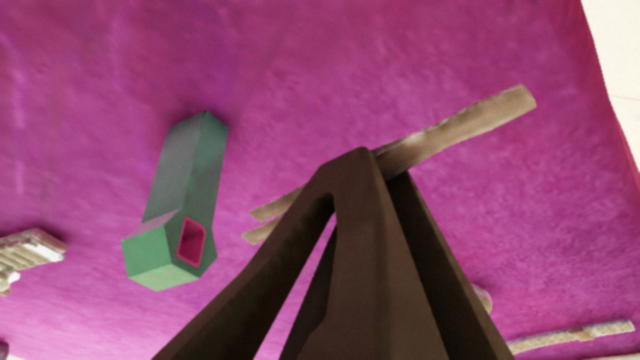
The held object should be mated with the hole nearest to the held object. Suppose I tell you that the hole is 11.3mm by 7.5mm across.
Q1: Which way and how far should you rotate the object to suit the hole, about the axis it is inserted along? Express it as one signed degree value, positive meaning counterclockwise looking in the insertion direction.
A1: +11°

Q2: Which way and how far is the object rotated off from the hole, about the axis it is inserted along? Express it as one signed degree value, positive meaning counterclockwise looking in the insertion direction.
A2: -11°

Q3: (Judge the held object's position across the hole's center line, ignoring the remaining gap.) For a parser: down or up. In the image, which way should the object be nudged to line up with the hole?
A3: up

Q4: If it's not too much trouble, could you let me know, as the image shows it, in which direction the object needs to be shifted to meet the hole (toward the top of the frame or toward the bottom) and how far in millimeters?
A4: Toward the top of the frame, 1.7 mm

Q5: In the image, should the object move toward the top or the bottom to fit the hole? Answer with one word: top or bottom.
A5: top

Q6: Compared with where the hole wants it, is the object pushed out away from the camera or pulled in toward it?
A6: Pushed out

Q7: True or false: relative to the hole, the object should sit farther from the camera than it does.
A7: False

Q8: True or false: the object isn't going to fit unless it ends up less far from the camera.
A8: True

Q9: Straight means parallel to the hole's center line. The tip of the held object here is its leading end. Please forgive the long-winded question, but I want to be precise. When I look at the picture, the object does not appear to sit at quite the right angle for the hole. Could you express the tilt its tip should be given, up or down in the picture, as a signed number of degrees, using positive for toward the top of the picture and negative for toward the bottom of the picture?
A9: +6°

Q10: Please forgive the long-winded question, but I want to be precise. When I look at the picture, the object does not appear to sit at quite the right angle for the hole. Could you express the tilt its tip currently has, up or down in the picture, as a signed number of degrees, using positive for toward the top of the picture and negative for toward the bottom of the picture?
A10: -6°

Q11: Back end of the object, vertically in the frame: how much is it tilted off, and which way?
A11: 6°, up
